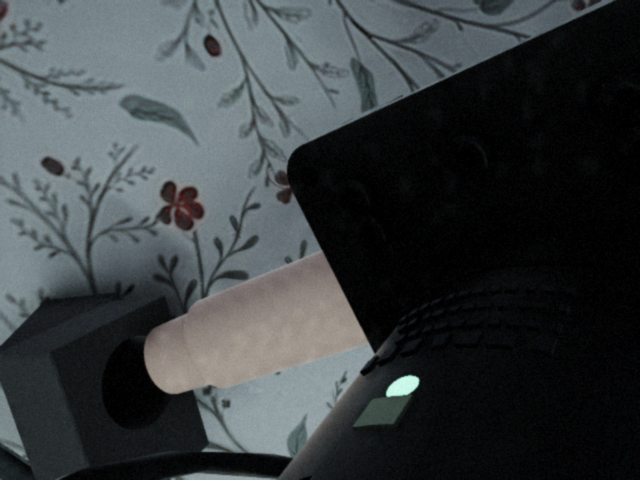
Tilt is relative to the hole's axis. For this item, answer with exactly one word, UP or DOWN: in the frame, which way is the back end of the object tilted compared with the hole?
UP

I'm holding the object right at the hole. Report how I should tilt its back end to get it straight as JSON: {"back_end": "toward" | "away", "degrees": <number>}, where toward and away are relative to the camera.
{"back_end": "toward", "degrees": 5}

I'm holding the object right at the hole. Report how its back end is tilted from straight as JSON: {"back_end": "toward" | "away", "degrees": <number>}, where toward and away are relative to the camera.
{"back_end": "away", "degrees": 5}

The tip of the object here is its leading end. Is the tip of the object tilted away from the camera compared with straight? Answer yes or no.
no

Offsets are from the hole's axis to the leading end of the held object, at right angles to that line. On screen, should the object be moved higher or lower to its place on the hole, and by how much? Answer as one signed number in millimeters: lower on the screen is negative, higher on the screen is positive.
-7.4 mm

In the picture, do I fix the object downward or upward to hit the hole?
Fix it downward in the picture.

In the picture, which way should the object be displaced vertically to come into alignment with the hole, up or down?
Down

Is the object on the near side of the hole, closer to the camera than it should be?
No

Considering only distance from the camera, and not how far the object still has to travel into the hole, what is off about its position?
It is too far from the camera

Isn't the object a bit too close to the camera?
No
